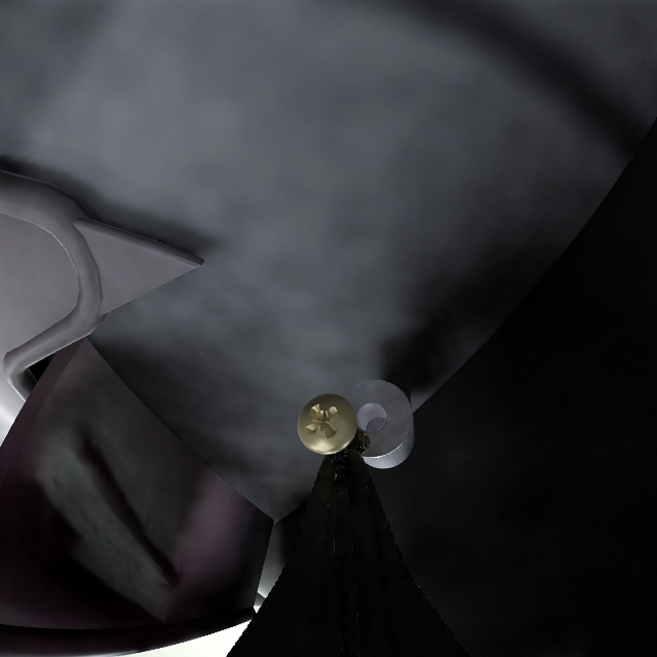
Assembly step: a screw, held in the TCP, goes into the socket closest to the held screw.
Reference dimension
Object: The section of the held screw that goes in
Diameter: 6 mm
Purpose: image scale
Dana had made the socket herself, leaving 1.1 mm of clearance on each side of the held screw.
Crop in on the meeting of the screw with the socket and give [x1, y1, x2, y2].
[280, 380, 410, 510]
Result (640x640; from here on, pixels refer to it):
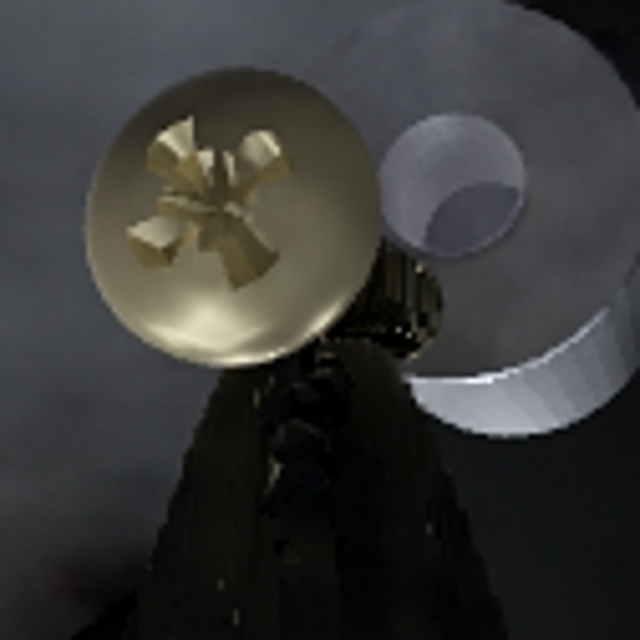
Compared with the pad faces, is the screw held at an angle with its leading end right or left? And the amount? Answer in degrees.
right, 15°
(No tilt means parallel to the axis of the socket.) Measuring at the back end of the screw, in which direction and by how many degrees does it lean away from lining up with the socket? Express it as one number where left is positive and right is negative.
+5°
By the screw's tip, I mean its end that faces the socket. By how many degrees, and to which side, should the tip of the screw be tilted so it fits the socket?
5° to the left
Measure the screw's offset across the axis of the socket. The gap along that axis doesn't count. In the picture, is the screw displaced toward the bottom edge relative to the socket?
Yes
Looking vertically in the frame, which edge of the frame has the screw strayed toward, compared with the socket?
The bottom edge
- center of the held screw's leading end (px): (388, 309)
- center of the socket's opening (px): (451, 183)
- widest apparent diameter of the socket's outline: 149 px
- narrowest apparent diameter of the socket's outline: 139 px
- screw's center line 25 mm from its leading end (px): (230, 216)
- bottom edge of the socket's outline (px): (454, 255)
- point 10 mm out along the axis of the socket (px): (424, 138)
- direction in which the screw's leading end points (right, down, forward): [0.33, 0.45, 0.83]
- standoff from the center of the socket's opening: 2 mm
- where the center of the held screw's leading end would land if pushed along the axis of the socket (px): (395, 316)
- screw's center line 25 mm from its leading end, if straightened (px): (280, 209)
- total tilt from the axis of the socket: 5°
